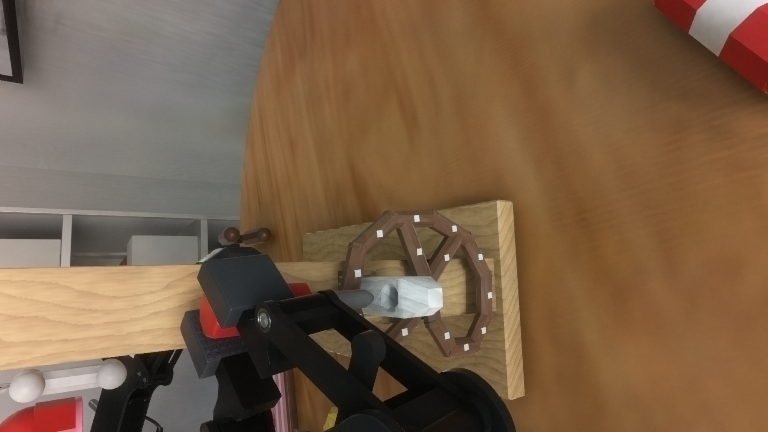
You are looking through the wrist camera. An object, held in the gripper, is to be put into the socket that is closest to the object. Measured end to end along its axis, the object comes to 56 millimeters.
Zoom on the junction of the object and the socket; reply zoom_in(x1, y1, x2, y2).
zoom_in(320, 250, 420, 350)
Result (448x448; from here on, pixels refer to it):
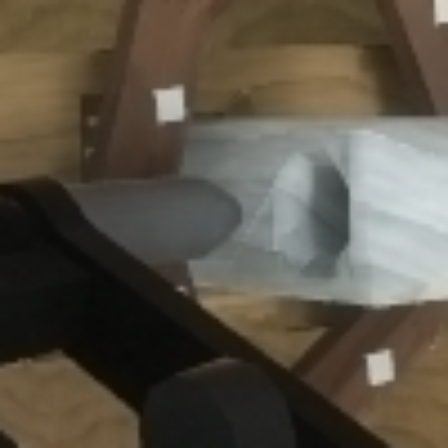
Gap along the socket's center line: 3.0 mm
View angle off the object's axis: 51°
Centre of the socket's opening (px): [311, 212]
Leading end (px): [234, 213]
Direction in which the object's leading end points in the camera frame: [0.76, 0.04, 0.65]
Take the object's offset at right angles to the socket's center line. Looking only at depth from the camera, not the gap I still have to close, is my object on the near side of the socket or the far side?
It's on the far side.
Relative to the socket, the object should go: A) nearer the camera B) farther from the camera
A
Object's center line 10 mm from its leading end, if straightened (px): [121, 221]
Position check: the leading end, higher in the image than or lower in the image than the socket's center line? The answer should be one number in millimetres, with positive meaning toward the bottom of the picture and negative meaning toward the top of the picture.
-0.4
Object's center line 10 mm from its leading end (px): [128, 222]
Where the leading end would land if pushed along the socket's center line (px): [266, 210]
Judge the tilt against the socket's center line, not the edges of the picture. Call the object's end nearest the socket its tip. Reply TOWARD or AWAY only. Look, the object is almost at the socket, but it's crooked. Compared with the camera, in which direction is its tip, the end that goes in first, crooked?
AWAY
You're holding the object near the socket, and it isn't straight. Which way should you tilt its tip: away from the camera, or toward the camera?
toward
